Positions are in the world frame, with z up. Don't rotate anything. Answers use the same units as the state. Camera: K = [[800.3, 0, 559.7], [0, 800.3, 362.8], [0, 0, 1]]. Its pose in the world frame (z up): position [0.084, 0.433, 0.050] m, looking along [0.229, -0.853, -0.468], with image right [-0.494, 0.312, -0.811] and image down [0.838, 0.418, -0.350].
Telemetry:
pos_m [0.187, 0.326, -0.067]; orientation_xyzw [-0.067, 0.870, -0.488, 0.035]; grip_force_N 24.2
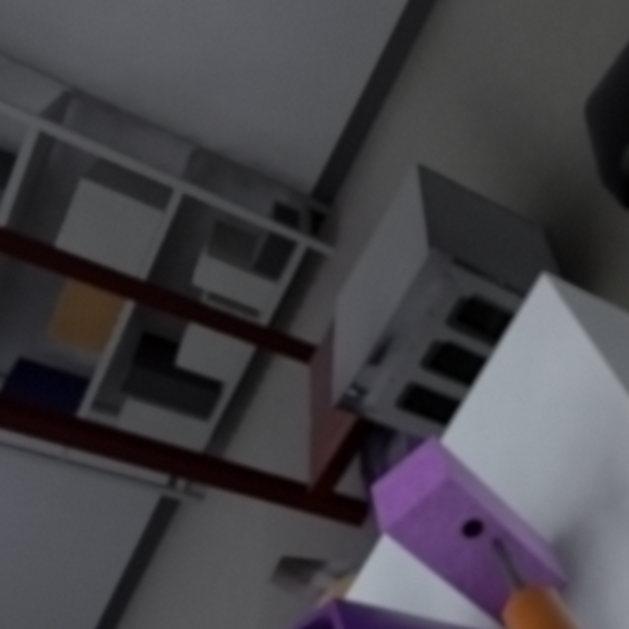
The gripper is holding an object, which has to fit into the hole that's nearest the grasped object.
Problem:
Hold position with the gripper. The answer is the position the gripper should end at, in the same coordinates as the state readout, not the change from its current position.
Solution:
[0.187, 0.326, -0.067]
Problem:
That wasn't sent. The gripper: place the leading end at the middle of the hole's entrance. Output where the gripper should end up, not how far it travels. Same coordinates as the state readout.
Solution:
[0.186, 0.324, -0.059]
